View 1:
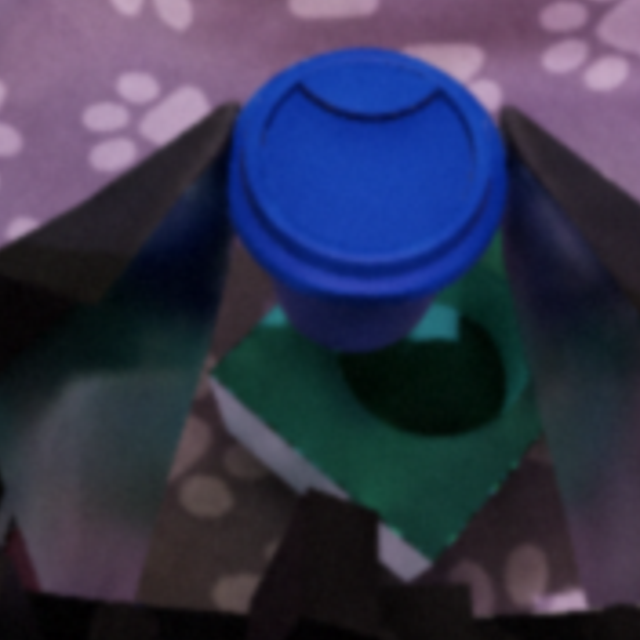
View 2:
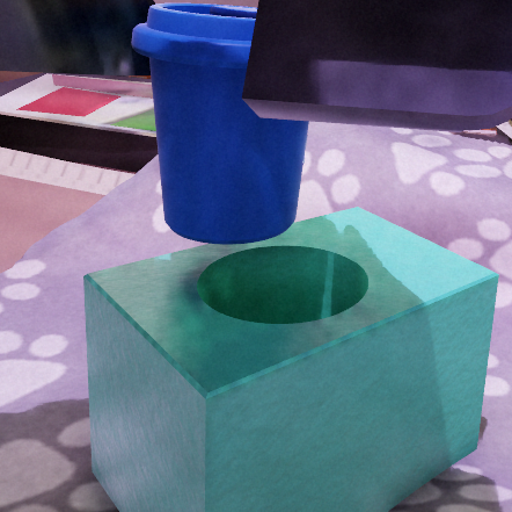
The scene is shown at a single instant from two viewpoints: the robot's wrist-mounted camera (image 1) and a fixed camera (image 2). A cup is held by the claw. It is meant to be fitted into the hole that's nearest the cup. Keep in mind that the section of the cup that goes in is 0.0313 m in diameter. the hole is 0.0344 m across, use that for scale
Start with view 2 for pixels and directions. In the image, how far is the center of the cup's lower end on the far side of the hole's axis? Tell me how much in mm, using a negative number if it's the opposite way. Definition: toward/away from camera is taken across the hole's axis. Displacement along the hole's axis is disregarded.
12.3
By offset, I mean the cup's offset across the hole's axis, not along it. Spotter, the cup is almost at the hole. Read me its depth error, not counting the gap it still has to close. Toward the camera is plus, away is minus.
-12.3 mm
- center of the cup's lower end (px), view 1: (354,278)
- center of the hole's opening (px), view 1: (435,340)
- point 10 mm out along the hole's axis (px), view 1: (442,322)
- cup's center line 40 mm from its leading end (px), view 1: (366,165)
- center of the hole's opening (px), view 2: (285,279)
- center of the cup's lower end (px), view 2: (231,221)
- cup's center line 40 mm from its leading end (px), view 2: (236,35)
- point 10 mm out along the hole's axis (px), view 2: (287,234)
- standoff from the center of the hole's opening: 7.9 mm
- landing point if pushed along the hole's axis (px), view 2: (231,255)
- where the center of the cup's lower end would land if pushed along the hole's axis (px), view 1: (352,294)
